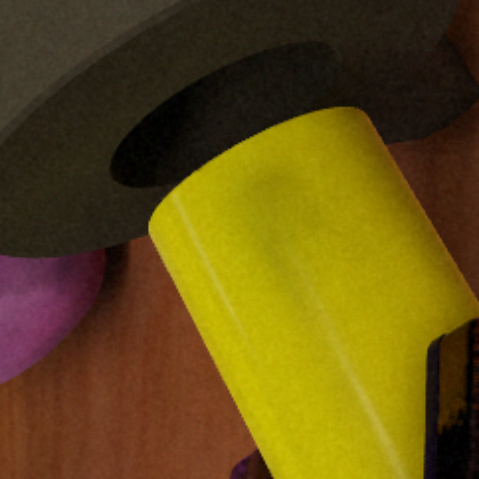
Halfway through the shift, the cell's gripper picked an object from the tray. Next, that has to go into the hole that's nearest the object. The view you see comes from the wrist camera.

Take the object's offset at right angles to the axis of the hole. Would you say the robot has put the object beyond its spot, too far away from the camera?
Yes
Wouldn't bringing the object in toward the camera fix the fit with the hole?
Yes
